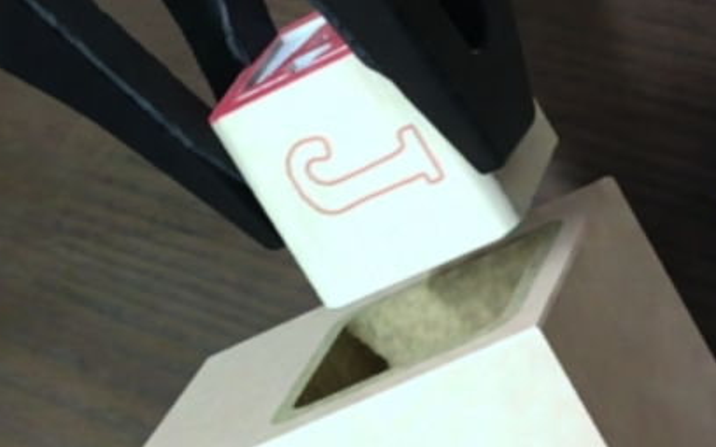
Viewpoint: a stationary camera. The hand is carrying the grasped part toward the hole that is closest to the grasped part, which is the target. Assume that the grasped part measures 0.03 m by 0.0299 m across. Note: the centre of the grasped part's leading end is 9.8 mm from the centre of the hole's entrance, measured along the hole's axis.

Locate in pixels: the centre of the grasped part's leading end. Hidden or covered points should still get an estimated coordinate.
(444, 224)

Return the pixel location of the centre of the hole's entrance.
(419, 319)

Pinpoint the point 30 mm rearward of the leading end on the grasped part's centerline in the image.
(329, 34)

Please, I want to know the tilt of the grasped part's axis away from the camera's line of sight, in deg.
73°

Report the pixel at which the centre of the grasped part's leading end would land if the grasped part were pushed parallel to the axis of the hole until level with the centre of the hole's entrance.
(480, 286)

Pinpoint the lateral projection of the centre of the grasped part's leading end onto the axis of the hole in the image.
(383, 257)

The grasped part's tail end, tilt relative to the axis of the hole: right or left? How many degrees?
Left, 2°

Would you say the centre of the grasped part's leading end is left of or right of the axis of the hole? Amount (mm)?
Right, 9.3 mm

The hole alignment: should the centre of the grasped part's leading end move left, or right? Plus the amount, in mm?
Left, 9.3 mm

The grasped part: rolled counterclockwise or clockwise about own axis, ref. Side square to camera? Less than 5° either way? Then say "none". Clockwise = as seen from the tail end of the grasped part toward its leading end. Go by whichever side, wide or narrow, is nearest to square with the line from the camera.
Clockwise

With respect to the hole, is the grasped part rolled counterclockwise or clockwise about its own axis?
Clockwise

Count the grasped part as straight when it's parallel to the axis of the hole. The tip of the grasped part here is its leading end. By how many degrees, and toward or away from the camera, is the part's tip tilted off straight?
4 degrees, away from the camera.

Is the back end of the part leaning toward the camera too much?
Yes

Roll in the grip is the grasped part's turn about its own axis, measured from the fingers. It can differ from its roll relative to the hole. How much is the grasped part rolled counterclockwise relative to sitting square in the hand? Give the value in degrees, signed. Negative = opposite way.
7

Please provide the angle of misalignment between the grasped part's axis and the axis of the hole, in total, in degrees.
4°
